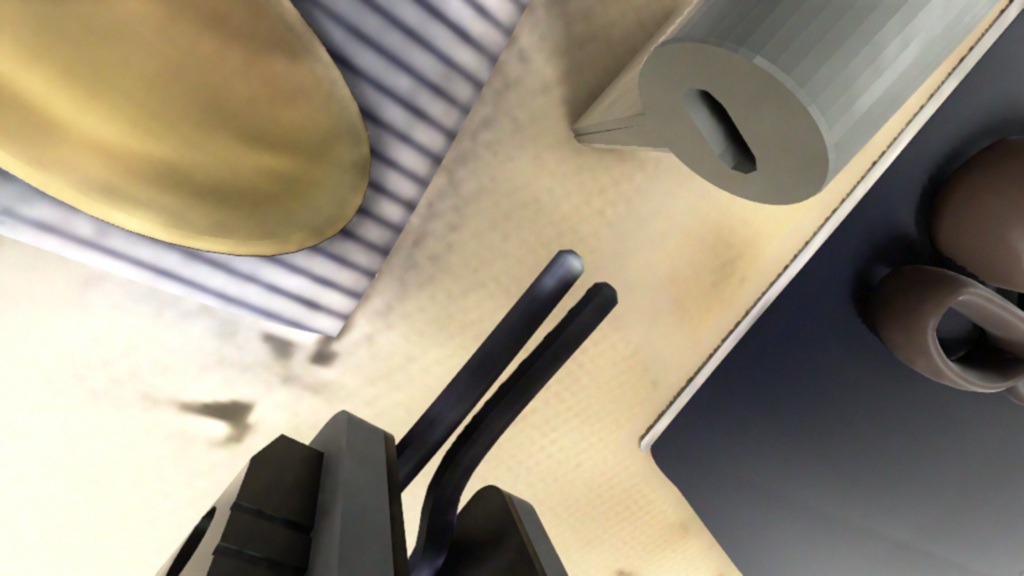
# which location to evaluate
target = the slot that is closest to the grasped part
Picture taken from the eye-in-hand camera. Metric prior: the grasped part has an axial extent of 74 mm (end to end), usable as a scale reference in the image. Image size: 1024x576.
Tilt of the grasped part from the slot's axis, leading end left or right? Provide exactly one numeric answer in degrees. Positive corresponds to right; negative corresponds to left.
-1
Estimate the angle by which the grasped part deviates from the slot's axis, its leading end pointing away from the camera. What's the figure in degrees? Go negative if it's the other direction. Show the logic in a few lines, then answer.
If it were straight, the grasped part would be seen about 83° from end-on
It's seen about 80° from end-on
Its tail end leans 83 - 80 = 3° closer to the camera, so its leading end points farther from the camera
=> 3
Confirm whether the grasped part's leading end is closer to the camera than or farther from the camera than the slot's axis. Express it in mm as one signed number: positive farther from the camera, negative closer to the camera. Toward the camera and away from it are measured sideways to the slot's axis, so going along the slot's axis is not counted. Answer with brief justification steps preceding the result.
Leading end at (595, 270), slot at (720, 133)
Gap along the axis ≈ 23.1 mm
Pushed straight in, it lands at (714, 141)
Its miss has a component of 9.7 px farther from the camera
Scale that way ≈ 4.26 px/mm
Offset = 9.7 / 4.26 = 2.3 mm
=> 2.3
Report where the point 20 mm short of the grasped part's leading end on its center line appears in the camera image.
(497, 381)
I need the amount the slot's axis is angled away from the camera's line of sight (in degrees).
61
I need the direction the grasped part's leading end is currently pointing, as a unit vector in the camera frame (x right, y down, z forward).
[0.66, -0.75, 0.02]
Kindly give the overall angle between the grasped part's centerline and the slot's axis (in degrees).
4
